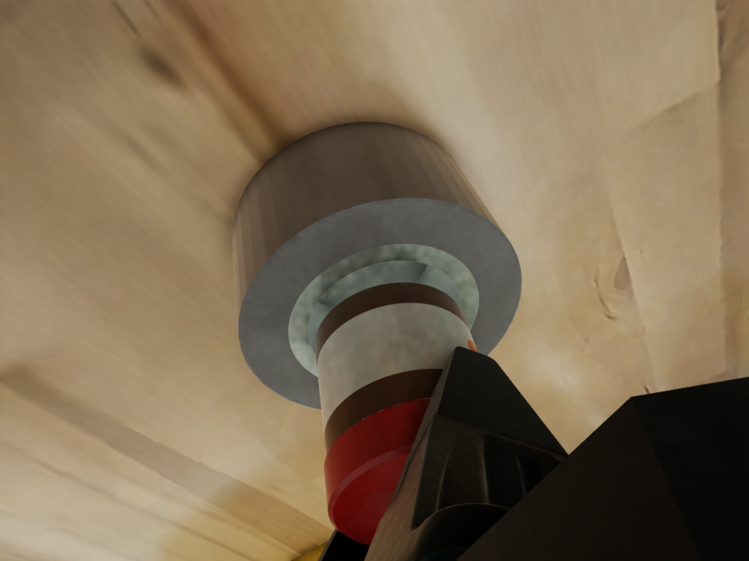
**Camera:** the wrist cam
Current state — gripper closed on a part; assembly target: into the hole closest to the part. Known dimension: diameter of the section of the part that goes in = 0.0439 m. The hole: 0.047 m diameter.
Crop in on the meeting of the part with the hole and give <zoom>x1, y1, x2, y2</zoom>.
<zoom>210, 190, 490, 470</zoom>
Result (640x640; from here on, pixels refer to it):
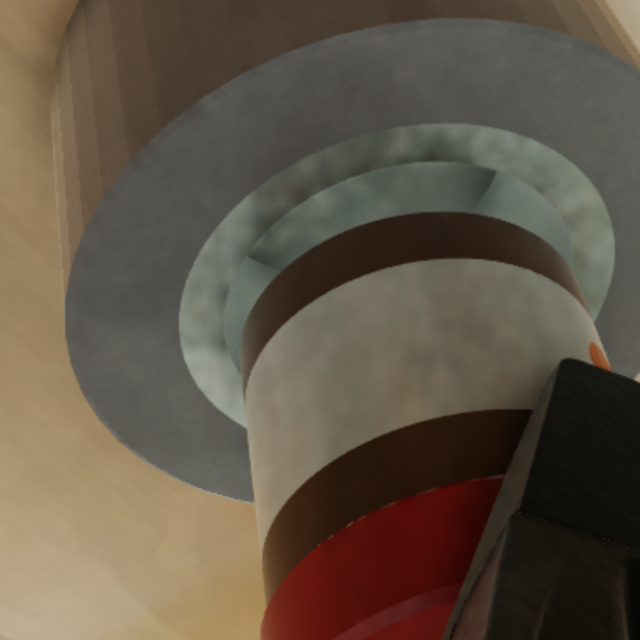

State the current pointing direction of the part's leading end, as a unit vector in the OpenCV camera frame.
[-0.16, -0.65, 0.74]

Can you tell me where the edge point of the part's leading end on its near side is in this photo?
x=370, y=213

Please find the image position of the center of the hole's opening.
x=402, y=303

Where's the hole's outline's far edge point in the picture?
x=439, y=411

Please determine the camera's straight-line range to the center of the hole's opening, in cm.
17.3 cm

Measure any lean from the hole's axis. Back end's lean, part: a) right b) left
b

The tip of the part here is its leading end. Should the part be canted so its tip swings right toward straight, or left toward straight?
Left

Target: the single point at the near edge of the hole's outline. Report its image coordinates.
x=358, y=174

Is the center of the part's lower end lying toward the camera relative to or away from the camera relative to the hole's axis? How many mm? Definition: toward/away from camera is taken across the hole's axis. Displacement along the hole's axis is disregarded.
0 mm

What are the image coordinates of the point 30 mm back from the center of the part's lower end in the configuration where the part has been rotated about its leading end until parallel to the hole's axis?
x=475, y=522

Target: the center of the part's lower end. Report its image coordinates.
x=410, y=331

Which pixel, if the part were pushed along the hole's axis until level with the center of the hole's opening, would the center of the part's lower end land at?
x=400, y=302

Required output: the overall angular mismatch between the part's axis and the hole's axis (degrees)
4°
